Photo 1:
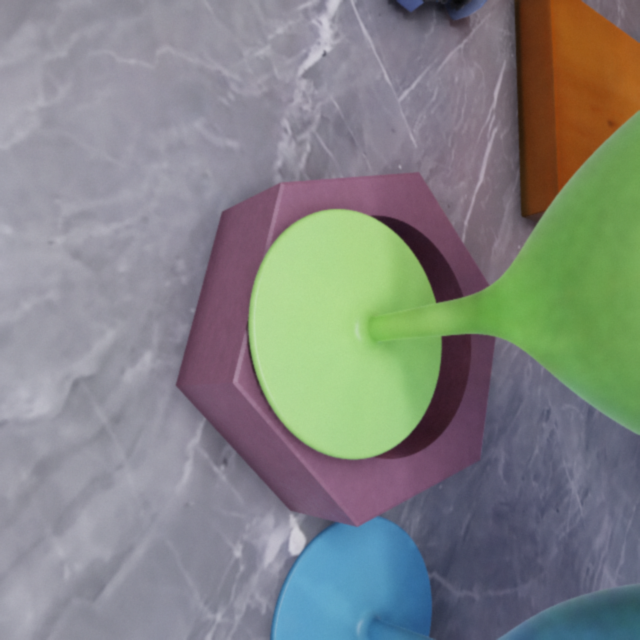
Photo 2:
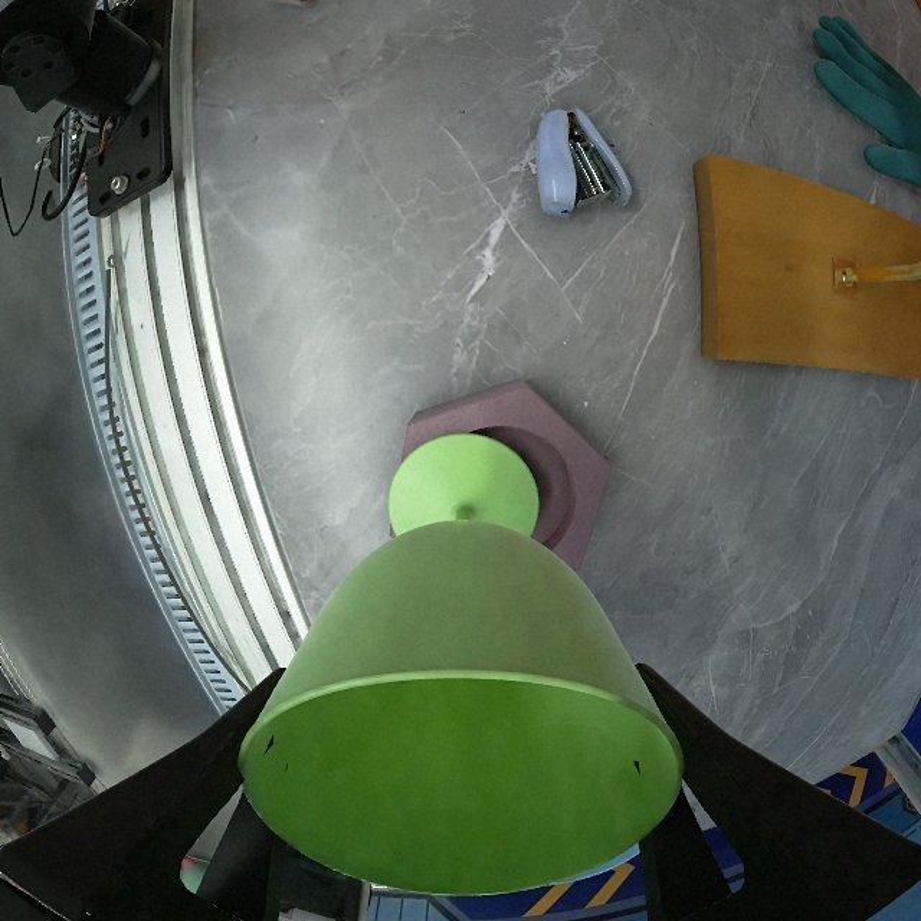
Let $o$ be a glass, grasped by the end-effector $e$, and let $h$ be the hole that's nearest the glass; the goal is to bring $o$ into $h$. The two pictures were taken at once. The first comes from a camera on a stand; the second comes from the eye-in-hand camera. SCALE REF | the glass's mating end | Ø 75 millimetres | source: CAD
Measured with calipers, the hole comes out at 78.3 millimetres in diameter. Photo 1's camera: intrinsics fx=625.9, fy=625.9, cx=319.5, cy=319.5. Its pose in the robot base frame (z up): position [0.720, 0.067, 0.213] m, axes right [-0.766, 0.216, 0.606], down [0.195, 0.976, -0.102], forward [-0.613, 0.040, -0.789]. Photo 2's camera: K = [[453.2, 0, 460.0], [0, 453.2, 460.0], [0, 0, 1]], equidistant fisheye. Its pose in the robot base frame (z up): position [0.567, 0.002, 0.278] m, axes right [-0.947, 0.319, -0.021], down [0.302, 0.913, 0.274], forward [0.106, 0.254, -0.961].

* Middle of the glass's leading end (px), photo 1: (354, 332)
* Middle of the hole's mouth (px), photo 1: (392, 335)
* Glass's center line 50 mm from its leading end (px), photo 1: (491, 312)
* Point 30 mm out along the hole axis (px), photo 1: (465, 326)
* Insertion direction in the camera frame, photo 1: [-0.61, 0.10, 0.79]
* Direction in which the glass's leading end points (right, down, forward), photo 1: [-0.61, 0.11, 0.78]
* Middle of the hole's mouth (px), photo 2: (499, 502)
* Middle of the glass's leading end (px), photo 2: (463, 507)
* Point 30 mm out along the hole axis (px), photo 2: (503, 527)
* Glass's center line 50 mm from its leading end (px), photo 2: (462, 552)
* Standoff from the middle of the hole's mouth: 0.0024 m
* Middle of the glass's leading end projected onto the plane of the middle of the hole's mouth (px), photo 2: (463, 505)
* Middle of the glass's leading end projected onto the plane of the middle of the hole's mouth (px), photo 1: (348, 332)

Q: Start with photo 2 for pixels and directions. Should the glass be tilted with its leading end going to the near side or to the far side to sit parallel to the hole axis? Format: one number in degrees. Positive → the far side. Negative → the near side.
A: -1

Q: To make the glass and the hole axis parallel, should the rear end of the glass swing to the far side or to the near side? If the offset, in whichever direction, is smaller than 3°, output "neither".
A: neither

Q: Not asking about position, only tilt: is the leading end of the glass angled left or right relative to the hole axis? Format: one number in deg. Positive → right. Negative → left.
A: -1
